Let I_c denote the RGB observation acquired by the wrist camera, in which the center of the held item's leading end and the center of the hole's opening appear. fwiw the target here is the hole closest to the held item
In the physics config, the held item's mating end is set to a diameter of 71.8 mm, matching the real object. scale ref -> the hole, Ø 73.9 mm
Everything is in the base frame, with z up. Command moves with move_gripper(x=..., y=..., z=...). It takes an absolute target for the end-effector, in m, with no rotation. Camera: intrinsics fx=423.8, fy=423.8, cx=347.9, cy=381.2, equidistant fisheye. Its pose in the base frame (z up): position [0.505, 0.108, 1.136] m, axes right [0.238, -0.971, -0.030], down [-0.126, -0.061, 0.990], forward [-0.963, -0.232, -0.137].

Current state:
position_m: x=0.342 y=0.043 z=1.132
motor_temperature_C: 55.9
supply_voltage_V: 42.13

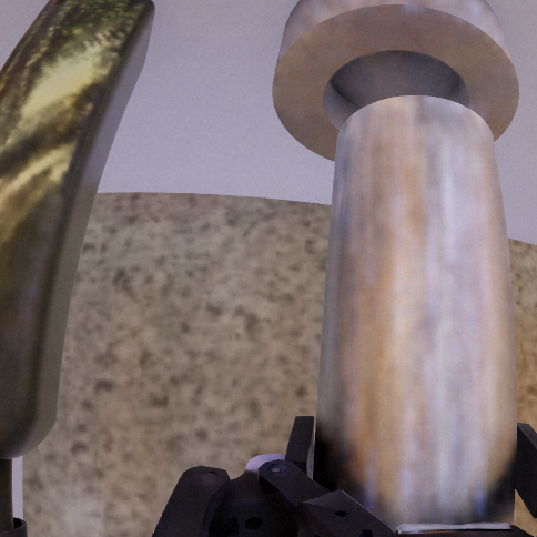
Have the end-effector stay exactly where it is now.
move_gripper(x=0.342, y=0.043, z=1.132)
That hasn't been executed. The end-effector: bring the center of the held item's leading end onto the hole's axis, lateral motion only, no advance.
move_gripper(x=0.333, y=0.048, z=1.132)
